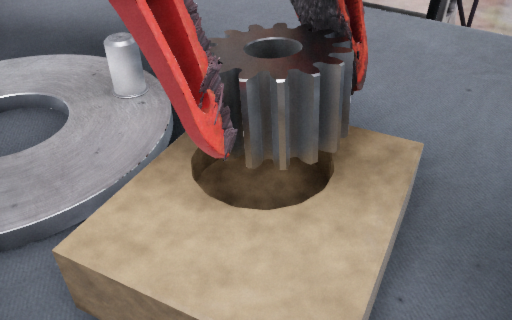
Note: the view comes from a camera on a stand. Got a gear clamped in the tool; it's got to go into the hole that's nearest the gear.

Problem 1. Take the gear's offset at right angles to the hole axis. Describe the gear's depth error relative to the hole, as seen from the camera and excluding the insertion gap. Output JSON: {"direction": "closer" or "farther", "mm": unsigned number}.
{"direction": "farther", "mm": 2.3}
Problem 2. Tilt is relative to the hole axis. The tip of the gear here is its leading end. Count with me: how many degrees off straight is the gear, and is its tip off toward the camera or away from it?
3 degrees, toward the camera.
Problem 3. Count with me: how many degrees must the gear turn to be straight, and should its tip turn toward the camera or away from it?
3 degrees, away from the camera.
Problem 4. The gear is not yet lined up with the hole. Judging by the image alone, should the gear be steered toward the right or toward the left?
Toward the left
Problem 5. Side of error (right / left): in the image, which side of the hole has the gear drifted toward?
Right
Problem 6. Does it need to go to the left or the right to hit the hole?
left
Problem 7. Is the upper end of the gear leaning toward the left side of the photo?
Yes
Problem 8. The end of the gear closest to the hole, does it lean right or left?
It leans right.
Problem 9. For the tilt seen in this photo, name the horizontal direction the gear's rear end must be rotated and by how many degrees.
Right, 3°
